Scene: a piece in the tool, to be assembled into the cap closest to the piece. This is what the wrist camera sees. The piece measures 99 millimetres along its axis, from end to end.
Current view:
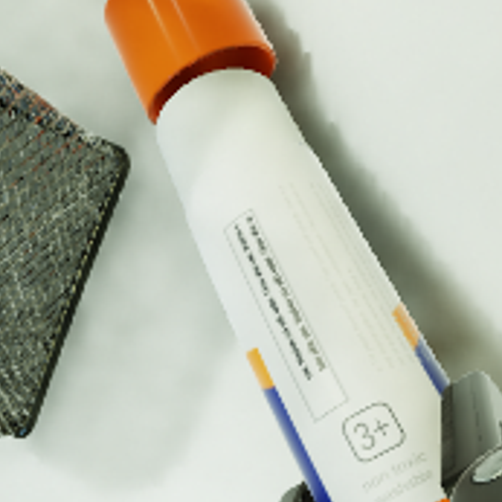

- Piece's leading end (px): (218, 119)
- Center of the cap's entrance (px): (213, 88)
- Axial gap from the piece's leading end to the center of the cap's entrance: 5 mm
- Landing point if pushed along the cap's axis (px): (207, 98)
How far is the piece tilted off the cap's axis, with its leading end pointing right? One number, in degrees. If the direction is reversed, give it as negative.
2
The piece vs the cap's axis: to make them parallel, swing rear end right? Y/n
Yes
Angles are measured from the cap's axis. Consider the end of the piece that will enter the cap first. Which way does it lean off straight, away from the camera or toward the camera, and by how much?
Away from the camera, 17°
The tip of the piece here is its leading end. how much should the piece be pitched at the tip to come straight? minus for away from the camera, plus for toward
+17°
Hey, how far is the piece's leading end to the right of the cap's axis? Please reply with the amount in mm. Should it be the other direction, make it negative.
-2
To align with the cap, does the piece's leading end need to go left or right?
Right
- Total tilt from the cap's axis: 17 deg
